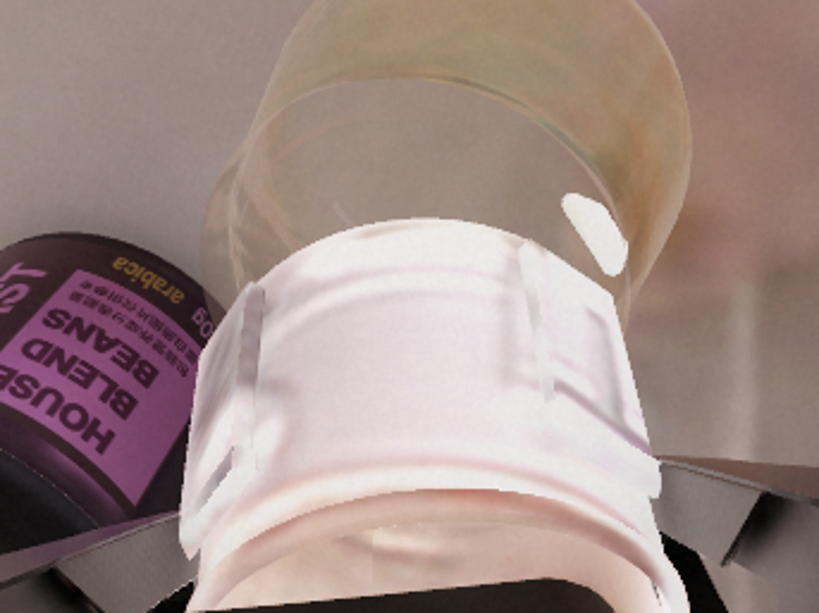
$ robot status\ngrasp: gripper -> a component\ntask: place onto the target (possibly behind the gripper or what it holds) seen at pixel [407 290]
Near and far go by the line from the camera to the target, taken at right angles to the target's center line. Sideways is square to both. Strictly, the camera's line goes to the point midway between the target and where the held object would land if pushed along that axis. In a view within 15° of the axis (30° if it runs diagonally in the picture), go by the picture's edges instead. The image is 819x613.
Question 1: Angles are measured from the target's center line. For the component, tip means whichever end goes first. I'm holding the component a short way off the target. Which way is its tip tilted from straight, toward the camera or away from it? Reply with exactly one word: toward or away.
toward
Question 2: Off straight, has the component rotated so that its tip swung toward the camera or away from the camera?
Toward the camera
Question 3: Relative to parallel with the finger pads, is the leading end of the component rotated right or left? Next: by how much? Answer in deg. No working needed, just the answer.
right, 1 deg
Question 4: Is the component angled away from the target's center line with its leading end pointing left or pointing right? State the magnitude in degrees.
left, 17 deg
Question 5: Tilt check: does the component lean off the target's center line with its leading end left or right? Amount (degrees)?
left, 17 deg
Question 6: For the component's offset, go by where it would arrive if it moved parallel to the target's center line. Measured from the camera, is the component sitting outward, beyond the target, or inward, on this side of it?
Outward
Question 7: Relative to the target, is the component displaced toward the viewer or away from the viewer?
Away from the viewer
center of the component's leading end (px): (418, 376)
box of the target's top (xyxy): [199, 78, 629, 466]
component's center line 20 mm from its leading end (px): (424, 472)
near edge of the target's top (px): (487, 95)
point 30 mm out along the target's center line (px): (362, 390)
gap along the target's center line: 10.1 mm
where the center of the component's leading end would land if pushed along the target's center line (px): (430, 344)
